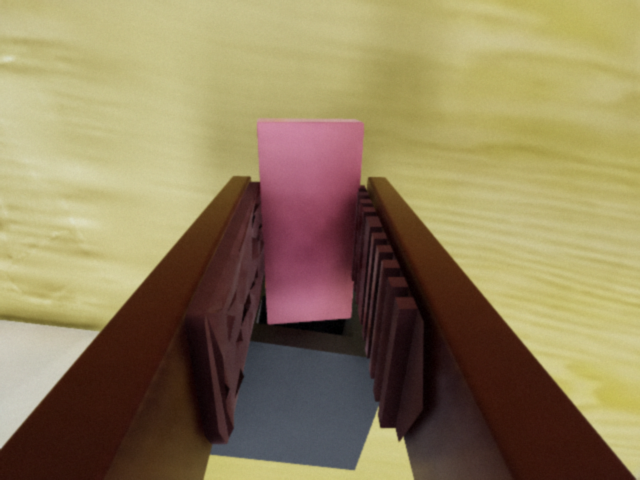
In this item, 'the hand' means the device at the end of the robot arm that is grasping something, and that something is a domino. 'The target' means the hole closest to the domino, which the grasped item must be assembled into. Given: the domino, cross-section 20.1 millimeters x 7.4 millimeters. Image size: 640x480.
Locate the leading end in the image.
(308, 312)
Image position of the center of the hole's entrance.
(305, 315)
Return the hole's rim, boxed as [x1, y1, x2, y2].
[255, 295, 353, 337]
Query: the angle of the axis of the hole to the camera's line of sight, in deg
54
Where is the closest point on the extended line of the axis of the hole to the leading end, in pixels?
(308, 301)
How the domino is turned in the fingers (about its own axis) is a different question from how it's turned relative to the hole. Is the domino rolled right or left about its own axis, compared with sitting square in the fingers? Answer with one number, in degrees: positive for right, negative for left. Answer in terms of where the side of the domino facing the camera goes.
7
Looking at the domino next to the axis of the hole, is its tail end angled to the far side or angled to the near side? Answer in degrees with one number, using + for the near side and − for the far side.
1
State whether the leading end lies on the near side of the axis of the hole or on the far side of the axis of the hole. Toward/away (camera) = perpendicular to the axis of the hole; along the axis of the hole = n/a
Near side
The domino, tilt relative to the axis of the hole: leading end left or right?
Right
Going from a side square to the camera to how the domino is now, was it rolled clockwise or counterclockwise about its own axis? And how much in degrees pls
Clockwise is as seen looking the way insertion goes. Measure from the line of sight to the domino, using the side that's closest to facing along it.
7° counterclockwise
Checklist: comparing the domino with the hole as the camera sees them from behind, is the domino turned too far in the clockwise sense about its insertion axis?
No
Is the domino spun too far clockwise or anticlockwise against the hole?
anticlockwise
